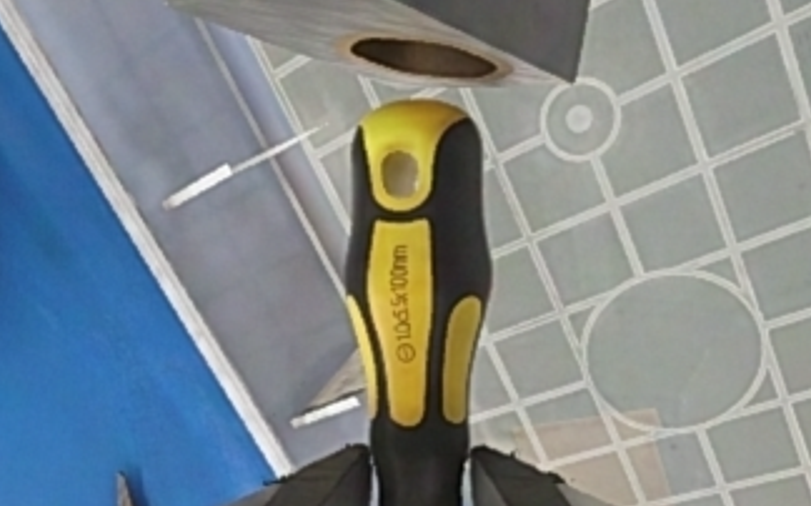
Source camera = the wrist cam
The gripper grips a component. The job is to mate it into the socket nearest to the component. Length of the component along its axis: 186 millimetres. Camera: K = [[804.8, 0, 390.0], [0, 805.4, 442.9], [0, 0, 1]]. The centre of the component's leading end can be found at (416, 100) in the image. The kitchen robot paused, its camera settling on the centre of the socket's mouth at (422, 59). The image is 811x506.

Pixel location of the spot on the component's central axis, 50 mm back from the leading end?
(418, 377)
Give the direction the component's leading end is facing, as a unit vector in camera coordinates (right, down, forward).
[-0.01, -0.98, -0.21]
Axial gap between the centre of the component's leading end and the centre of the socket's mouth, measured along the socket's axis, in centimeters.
0.69 cm
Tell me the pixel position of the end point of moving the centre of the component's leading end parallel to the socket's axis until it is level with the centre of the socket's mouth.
(422, 59)
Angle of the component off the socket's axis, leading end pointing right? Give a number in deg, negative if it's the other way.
-9
